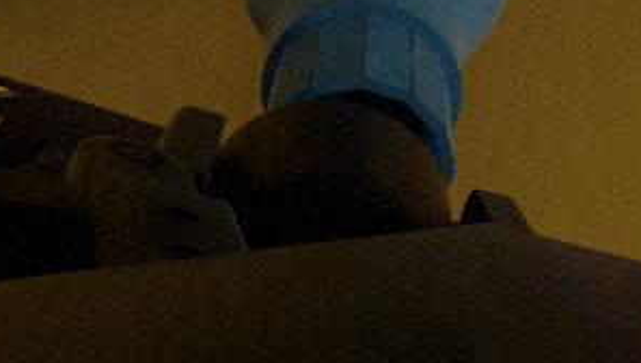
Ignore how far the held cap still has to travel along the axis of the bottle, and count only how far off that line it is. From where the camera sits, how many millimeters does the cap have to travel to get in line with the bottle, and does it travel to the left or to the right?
4.1 mm, to the right
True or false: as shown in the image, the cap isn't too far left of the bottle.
False
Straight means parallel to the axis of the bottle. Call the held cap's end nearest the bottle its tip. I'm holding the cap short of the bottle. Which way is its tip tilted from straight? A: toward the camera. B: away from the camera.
B
